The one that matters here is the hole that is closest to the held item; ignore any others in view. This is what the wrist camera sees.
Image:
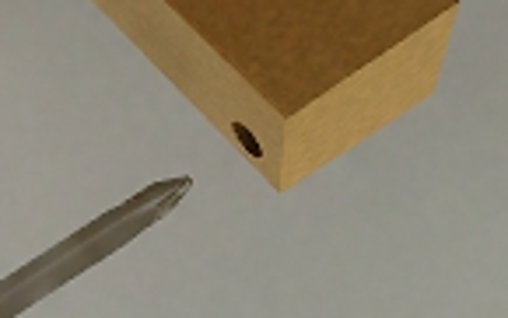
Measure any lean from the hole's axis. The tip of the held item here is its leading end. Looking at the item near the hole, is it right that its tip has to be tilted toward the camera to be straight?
Yes
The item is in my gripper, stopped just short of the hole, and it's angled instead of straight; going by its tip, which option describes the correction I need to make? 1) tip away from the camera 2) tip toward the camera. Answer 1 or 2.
2
